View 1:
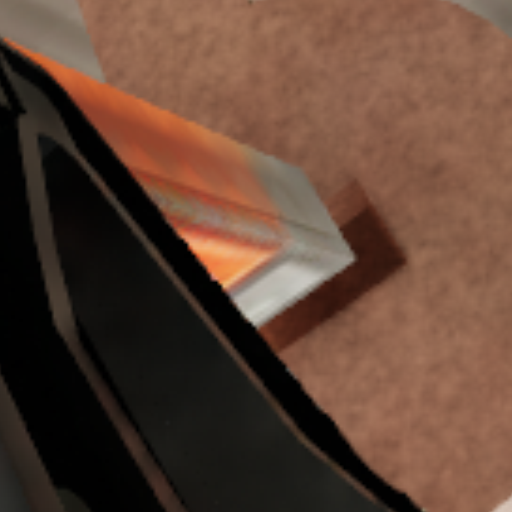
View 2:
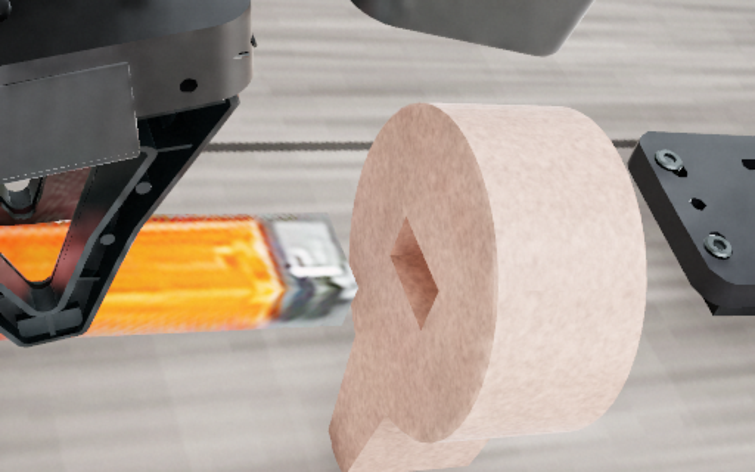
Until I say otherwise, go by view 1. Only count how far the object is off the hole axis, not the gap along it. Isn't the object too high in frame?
No
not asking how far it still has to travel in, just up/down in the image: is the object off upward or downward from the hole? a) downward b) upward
a
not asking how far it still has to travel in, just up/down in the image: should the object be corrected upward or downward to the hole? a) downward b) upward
b
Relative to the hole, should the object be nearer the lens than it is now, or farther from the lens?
Farther
